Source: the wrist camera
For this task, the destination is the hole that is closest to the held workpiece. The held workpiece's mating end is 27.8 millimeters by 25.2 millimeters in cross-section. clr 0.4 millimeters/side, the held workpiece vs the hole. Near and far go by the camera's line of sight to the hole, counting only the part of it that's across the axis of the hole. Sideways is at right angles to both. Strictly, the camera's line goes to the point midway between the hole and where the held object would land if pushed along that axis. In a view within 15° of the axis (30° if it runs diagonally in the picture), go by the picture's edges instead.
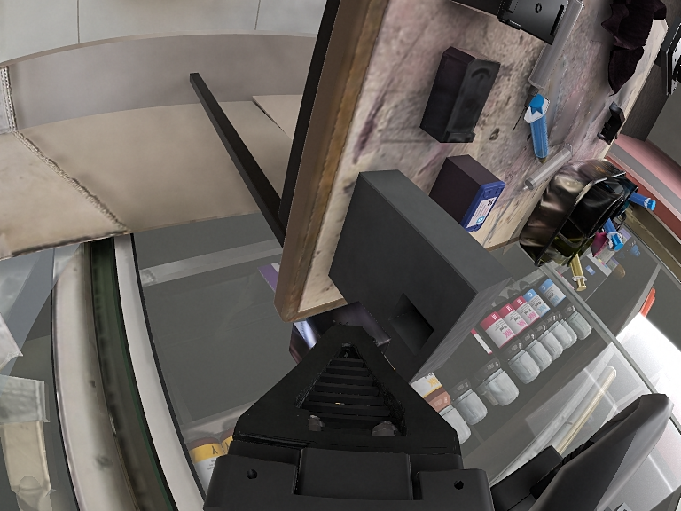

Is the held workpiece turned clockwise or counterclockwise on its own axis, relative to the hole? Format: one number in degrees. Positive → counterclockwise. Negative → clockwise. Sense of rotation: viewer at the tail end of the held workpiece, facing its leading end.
5
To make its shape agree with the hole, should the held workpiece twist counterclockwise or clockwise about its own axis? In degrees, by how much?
5° clockwise
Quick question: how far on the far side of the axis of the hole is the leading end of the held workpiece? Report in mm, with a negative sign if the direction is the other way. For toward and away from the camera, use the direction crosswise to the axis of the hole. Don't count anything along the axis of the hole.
-3
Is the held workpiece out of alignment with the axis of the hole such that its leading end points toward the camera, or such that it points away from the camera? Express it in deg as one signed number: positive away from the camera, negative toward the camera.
1
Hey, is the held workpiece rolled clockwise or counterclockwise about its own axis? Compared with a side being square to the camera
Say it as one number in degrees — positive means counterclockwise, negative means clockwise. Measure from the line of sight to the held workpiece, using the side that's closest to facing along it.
30
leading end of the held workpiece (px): (368,334)
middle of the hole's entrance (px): (409,324)
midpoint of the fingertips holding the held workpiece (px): (344,346)
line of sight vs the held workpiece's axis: 57°
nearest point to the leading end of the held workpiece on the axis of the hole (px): (367,342)
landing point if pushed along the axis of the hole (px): (410,317)
